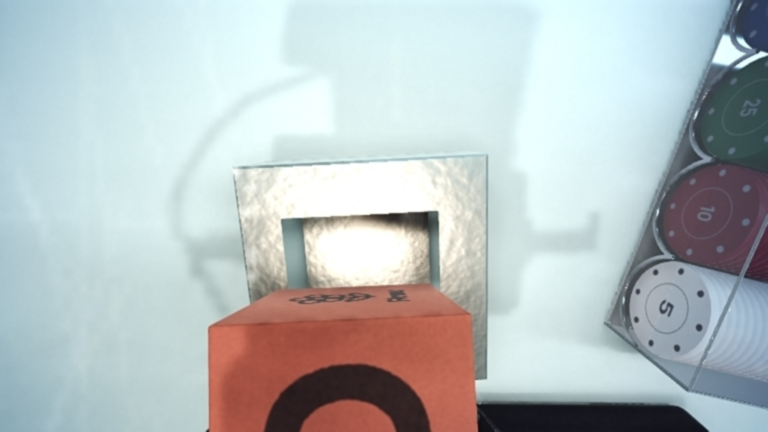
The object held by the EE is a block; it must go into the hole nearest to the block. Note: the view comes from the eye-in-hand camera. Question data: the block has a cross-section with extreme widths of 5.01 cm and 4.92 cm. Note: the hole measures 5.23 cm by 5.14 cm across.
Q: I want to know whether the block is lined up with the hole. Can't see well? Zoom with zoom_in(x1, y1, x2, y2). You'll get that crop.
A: zoom_in(220, 112, 540, 432)
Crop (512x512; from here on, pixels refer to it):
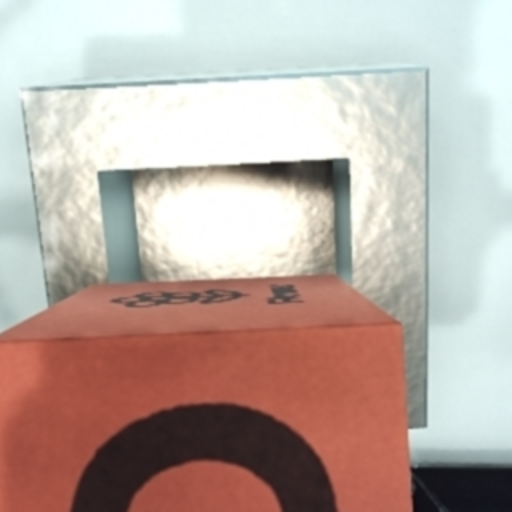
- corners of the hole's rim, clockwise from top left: (96, 170), (349, 157), (354, 383), (121, 395)
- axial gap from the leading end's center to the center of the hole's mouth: 12 mm
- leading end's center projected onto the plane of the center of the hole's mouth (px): (222, 370)
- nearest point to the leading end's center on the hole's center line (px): (227, 304)

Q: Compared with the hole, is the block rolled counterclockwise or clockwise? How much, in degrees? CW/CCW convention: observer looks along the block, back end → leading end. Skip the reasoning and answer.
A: clockwise, 1°
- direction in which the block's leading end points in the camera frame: [-0.03, 0.07, 1.00]
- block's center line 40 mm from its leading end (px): (206, 500)

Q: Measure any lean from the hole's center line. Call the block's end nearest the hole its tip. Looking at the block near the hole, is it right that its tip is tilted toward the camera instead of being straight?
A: No

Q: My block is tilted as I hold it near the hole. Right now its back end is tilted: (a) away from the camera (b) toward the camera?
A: b
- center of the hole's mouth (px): (230, 281)

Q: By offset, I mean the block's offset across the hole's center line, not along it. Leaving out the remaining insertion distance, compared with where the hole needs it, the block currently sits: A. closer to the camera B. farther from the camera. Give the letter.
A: B

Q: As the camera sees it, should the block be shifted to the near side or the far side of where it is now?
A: the near side
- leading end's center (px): (218, 401)
